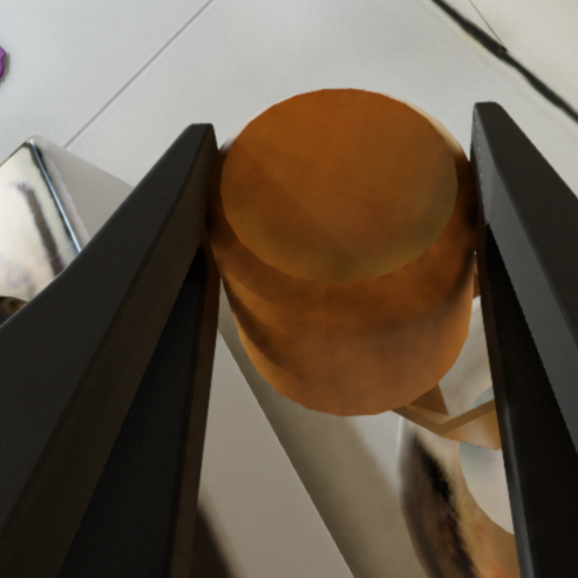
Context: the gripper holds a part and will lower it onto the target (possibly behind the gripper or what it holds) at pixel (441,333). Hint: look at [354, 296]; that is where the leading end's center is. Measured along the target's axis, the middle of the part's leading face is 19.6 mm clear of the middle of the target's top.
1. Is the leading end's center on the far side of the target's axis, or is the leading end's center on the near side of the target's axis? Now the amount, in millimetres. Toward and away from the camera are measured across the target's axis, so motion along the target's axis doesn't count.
far side, 5.6 mm
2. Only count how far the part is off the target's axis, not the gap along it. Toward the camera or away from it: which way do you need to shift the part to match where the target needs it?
Toward
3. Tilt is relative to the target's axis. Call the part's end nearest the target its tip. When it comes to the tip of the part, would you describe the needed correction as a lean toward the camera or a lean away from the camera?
Toward
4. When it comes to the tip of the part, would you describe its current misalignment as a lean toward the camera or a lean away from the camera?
Away
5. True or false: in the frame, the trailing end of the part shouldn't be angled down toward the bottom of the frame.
False
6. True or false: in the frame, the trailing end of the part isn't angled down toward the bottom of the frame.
True
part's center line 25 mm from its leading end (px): [353, 193]
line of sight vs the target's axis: 25 degrees
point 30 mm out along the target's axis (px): [352, 290]
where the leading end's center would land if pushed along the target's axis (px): [411, 323]
